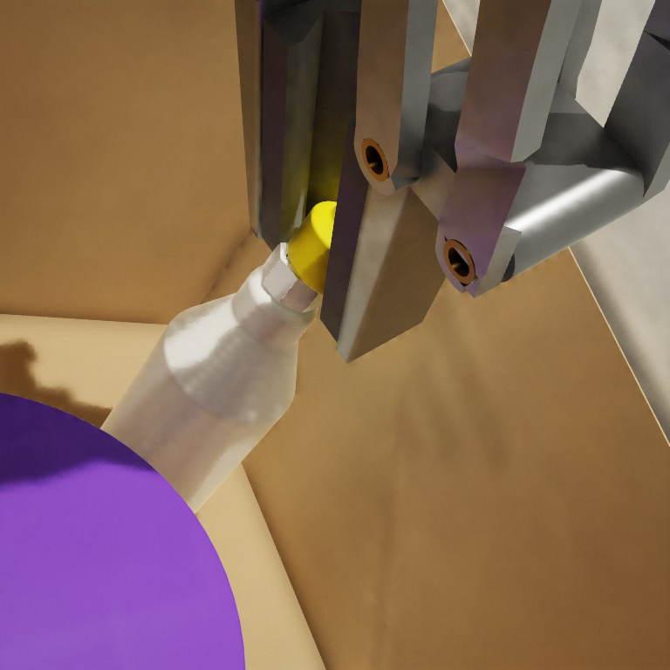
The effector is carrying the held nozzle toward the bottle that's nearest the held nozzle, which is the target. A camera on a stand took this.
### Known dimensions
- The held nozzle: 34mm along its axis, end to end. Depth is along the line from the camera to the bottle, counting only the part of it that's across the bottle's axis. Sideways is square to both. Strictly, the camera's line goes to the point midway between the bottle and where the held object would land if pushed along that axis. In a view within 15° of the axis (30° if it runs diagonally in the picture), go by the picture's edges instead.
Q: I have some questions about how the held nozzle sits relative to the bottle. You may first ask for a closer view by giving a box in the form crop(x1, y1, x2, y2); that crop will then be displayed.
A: crop(250, 210, 400, 360)
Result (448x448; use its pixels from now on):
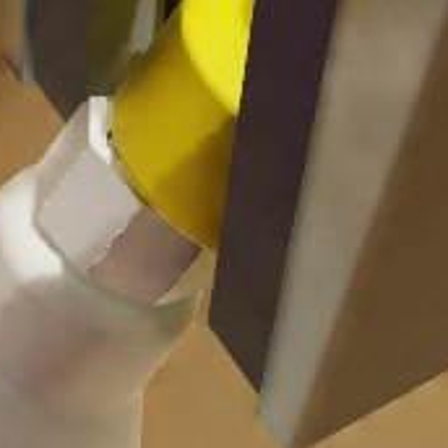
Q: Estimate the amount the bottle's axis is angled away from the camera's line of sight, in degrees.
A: 57 degrees
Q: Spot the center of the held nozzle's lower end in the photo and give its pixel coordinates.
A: [223, 175]
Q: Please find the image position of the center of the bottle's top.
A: [175, 154]
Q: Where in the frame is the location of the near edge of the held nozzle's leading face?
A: [178, 236]
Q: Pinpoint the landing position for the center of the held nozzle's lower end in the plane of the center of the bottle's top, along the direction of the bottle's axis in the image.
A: [220, 179]
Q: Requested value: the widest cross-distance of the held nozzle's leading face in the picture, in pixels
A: 271 px
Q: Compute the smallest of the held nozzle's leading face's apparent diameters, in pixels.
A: 145 px
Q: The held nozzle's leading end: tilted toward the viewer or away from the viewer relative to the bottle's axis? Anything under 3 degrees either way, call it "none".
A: none
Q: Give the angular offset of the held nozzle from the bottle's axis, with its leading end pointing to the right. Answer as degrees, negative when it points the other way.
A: 0
